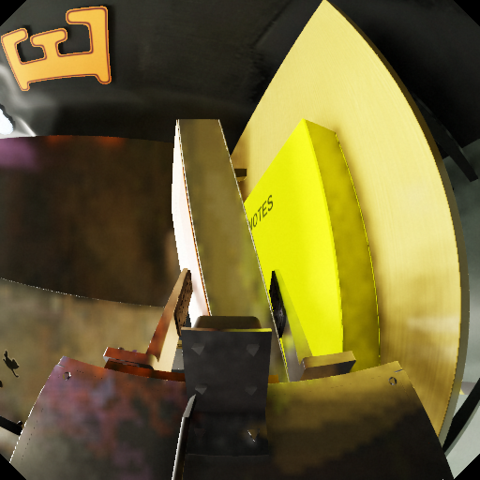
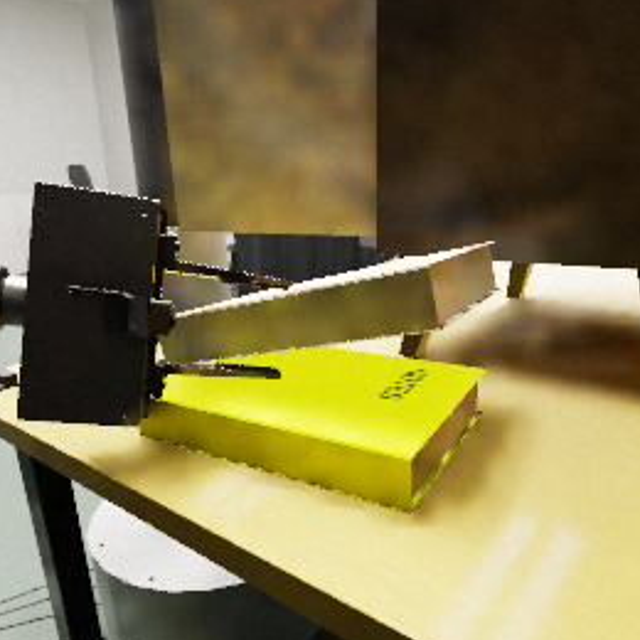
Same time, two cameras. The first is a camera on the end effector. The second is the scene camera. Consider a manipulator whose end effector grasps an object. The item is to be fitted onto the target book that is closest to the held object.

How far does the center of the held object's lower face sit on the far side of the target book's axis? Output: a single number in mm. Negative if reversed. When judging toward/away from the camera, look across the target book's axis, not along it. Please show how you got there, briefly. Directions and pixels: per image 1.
Image 1: leading end at (225, 266), target book at (272, 269)
Image 2: leading end at (335, 327), target book at (312, 379)
Let g be the gap along the axis, d the offset away from image 1's camera, and s the offset downward in image 1
s ≈ 0.9 mm
In image 1 it looks 47.5 mm out along the axis: 0.9 g + 0.44 d = 47.5
In image 2 it looks 21.3 mm across the axis (right is positive): 0.73 d - 0.69 s = 21.3
Solving: g = 38.1 mm, d = 30.0 mm
Final answer: +30.0
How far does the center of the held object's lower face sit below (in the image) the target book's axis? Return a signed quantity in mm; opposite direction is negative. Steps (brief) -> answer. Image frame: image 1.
Leading end at (225, 266), target book at (272, 269)
Gap along the axis ≈ 38.2 mm
Pushed straight on, it lands at (259, 269)
Its miss has a component of 0.9 px toward the bottom of the picture
Scale that way ≈ 0.98 px/mm
Offset = 0.9 / 0.98 = 0.9 mm
Final answer: +0.9
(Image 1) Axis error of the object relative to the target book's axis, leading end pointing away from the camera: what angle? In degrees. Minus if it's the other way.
+2
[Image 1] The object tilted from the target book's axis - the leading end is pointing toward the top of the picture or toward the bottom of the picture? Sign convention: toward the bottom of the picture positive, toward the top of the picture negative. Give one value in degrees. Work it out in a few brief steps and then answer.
Leading end at (225, 266)
30 mm back along its center line: (197, 271)
If it were straight, that would be at (196, 264)
The difference has a component of 7.3 px toward the bottom of the picture
At about 1.0 px/mm, that's 7.3 / 1.0 = 7.3 mm
Its rear end leans asin(7.3 / 30) = 14° that way, so its leading end points toward the top of the picture
Final answer: -14
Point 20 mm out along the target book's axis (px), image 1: (252, 268)
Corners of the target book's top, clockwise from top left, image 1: (302, 117), (338, 425), (243, 375), (242, 204)
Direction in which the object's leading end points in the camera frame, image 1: [0.93, -0.12, 0.34]
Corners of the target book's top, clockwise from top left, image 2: (132, 391), (257, 336), (486, 369), (412, 457)
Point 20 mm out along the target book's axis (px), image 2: (311, 357)
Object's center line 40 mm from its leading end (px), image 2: (325, 281)
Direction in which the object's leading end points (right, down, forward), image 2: [0.22, 0.96, 0.16]
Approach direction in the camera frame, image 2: [0.04, 0.95, 0.32]
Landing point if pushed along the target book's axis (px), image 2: (336, 370)
